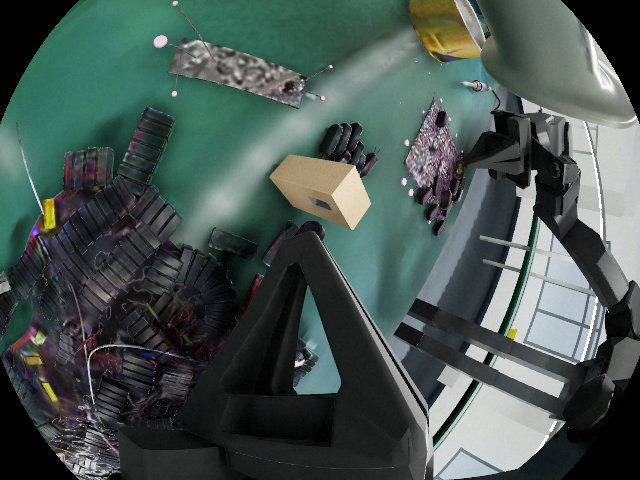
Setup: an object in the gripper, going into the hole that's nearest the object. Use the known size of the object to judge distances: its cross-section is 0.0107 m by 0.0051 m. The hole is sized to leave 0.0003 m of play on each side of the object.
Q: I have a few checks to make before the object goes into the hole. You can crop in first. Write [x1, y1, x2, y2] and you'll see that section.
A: [280, 160, 380, 260]
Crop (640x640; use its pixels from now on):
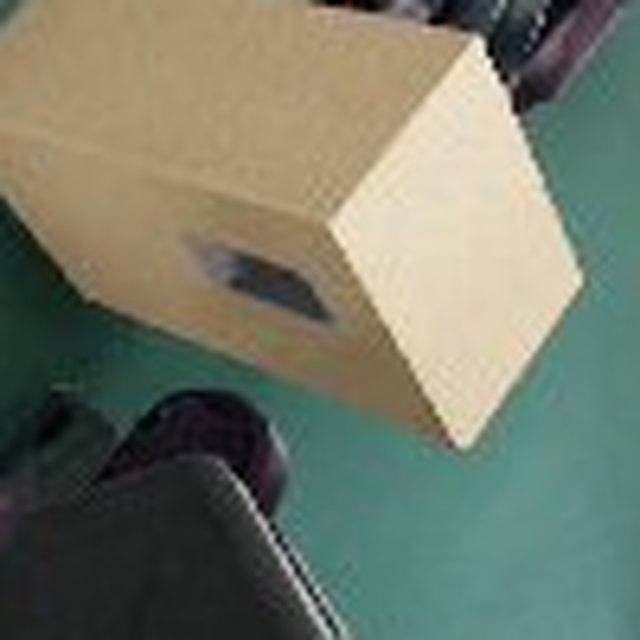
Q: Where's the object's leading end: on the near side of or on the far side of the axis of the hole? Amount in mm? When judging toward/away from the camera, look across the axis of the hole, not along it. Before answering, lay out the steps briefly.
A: Leading end at [246, 408], hole at [258, 279]
Gap along the axis ≈ 8.6 mm
Pushed straight in, it lands at [320, 310]
Its miss has a component of 13.5 px to the near side
Scale that way ≈ 4.98 px/mm
Offset = 13.5 / 4.98 = 2.7 mm
Final answer: 2.7 mm to the near side
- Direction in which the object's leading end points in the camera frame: [0.58, -0.79, 0.21]
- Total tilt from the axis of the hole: 0°
